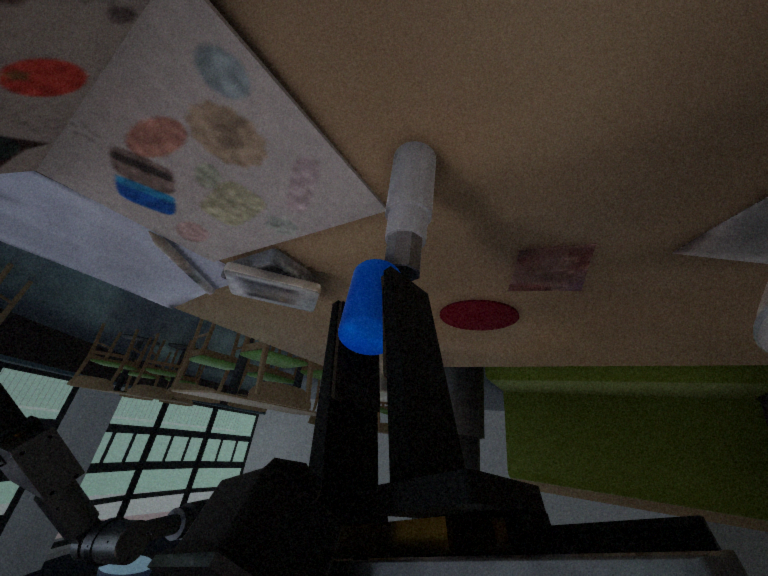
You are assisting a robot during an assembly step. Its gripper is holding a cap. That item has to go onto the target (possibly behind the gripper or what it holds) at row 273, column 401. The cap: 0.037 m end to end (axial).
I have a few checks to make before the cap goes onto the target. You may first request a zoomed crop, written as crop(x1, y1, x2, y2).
crop(300, 240, 440, 380)
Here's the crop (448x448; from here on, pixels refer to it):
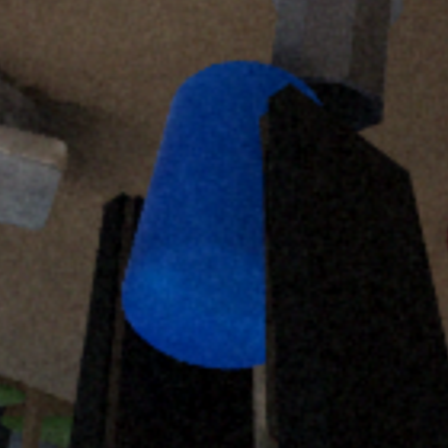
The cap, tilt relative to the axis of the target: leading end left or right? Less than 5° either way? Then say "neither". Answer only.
neither
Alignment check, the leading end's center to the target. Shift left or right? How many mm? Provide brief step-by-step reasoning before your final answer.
Leading end at [248, 123], target at [325, 107]
Gap along the axis ≈ 4.8 mm
Pushed straight on, it lands at [252, 95]
Its miss has a component of 73.6 px left
Scale that way ≈ 6.49 px/mm
Offset = 73.6 / 6.49 = 11.3 mm
Final answer: Right, 11.3 mm
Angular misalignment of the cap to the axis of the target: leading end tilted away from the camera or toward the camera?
Away
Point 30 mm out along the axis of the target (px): [303, 291]
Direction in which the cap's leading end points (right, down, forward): [0.10, -0.67, 0.74]
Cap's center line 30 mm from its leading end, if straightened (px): [219, 312]
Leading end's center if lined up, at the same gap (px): [322, 134]
